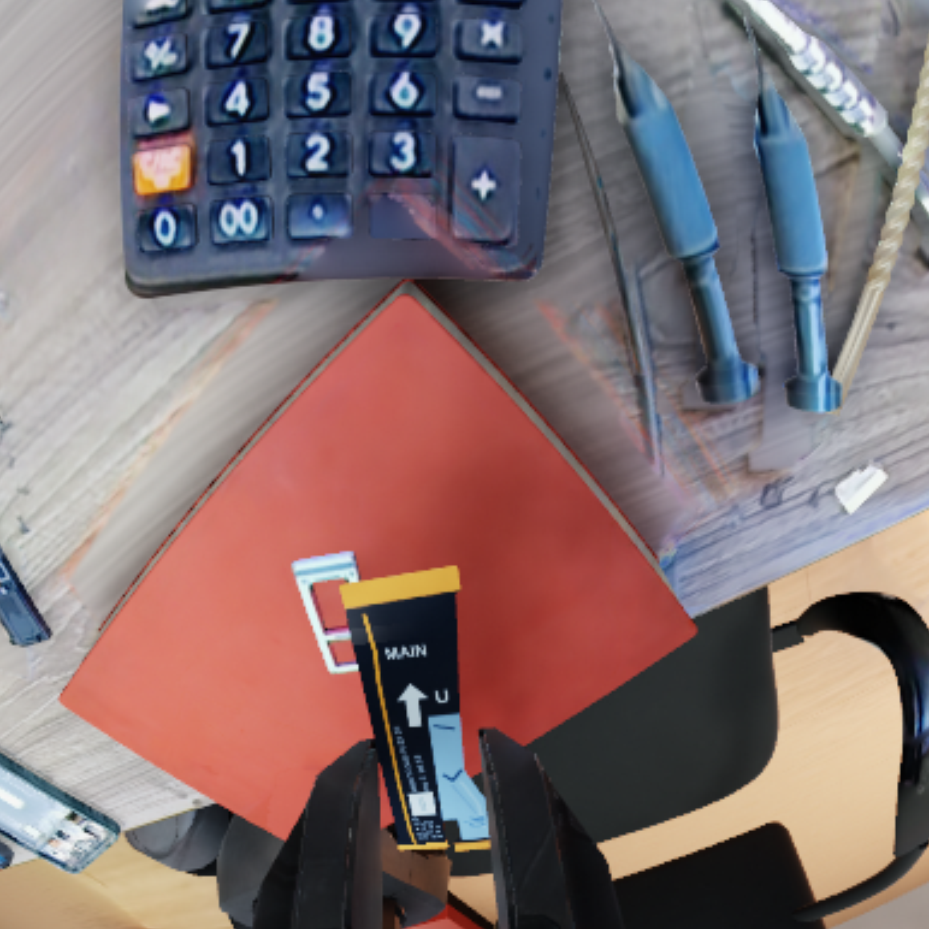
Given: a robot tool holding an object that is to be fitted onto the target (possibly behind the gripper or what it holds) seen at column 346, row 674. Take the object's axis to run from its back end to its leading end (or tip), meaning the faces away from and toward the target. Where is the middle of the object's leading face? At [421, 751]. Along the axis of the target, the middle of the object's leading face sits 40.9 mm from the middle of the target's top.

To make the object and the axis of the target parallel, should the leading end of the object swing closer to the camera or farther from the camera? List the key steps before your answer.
If it were straight, the object would be seen about 49° from end-on
It's seen about 54° from end-on
Its back end leans 54 - 49 = 5° farther from the camera, so its leading end points closer to the camera
Final answer: Farther

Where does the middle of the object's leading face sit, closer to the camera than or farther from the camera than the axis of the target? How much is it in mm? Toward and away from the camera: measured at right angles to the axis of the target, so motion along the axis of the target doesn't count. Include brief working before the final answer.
Leading end at [421, 751], target at [346, 674]
Gap along the axis ≈ 40.9 mm
Pushed straight on, it lands at [421, 629]
Its miss has a component of 50.4 px closer to the camera
Scale that way ≈ 2.91 px/mm
Offset = 50.4 / 2.91 = 17.3 mm
Final answer: Closer, 17.3 mm

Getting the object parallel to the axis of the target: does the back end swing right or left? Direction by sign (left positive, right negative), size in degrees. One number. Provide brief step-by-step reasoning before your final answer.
Leading end at [421, 751]
10 mm back along its center line: [422, 792]
If it were straight, that would be at [421, 789]
The difference has a component of 1.1 px right
At about 5.1 px/mm, that's 1.1 / 5.1 = 0.2 mm
Its back end leans asin(0.2 / 10) = 1° that way, so its leading end points left
Final answer: 1
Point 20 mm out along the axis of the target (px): [338, 728]
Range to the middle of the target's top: 17.0 cm
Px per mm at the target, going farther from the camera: 2.7
